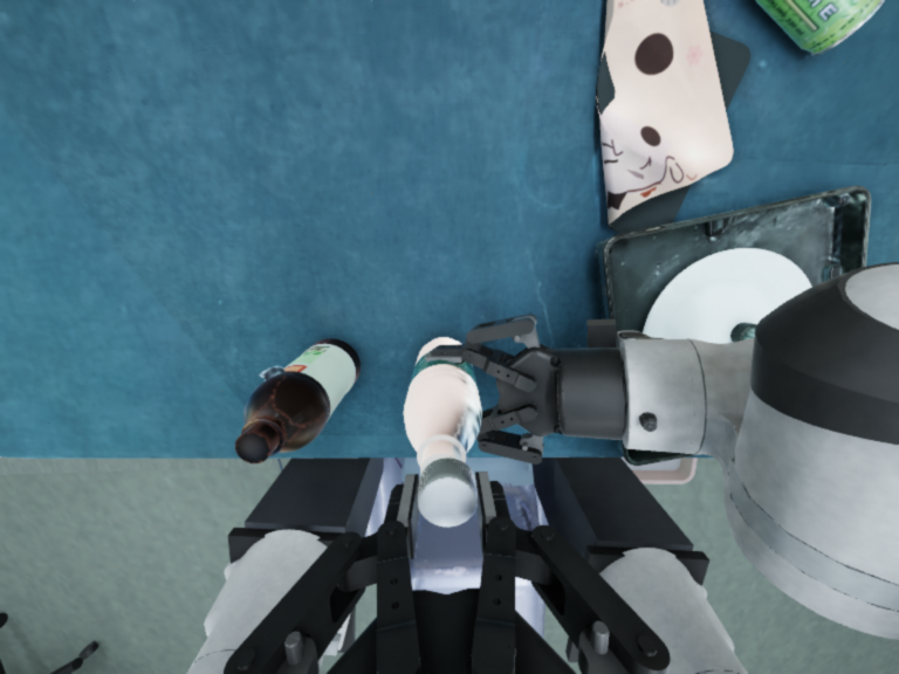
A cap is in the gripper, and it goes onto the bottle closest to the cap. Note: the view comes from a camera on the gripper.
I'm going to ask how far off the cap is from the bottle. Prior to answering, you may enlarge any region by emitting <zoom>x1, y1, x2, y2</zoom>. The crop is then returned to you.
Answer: <zoom>400, 420, 520, 540</zoom>
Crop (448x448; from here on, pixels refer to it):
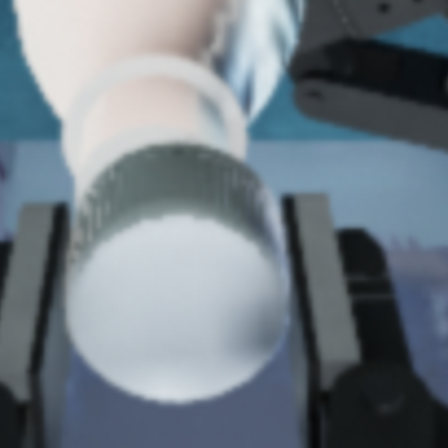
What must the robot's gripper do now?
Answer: Move the cap 3.9 mm left. Then slide it straight on.
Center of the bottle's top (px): [153, 194]
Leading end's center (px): [177, 234]
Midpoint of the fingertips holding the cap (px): [176, 278]
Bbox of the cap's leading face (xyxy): [72, 140, 281, 324]
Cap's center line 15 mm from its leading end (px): [177, 299]
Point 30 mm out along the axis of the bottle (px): [150, 325]
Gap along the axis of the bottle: 10.6 mm
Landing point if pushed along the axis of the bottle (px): [177, 192]
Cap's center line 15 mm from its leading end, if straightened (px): [177, 301]
